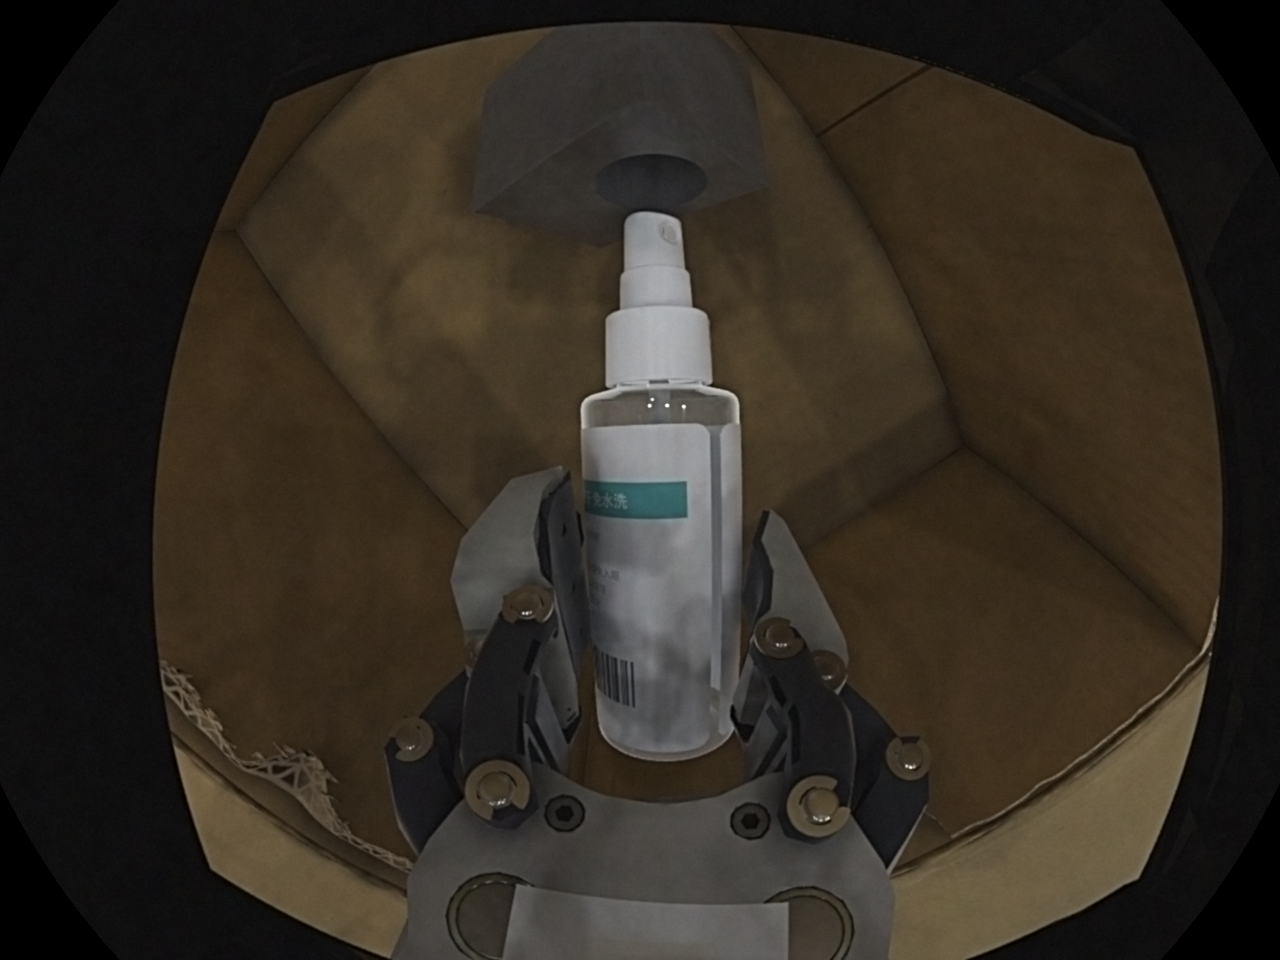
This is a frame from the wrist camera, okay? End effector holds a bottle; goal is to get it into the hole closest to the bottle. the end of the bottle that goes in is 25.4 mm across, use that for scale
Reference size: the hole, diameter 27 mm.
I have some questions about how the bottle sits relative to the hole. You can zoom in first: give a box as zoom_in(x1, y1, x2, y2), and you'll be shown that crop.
zoom_in(380, 90, 950, 660)
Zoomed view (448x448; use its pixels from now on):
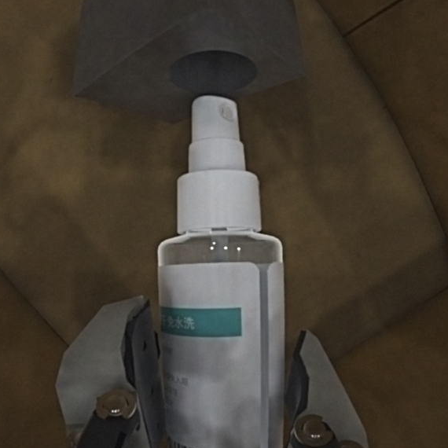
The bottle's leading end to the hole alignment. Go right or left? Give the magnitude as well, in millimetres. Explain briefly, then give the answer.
Leading end at (214, 102), hole at (212, 73)
Gap along the axis ≈ 3.0 mm
Pushed straight in, it lands at (213, 95)
Its miss has a component of 0.0 px right
Scale that way ≈ 3.14 px/mm
Offset = 0.0 / 3.14 = 0.0 mm
Final answer: 0.0 mm
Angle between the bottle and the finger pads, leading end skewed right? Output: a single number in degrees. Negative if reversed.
-3
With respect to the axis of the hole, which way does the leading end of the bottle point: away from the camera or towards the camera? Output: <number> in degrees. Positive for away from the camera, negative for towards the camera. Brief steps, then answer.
If it were straight, the bottle would be seen about 64° from end-on
It's seen about 65° from end-on
Its rear end leans 65 - 64 = 1° away from the camera, so its leading end points towards the camera
Final answer: -1
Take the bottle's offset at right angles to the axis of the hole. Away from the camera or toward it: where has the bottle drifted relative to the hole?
Away from it
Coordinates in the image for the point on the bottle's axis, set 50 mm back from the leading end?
(219, 248)
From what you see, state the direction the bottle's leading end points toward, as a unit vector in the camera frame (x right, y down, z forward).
[-0.03, -1.00, -0.09]
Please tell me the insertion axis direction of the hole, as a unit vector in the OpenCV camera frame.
[-0.03, -1.00, -0.07]
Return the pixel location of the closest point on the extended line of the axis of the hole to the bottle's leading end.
(213, 82)
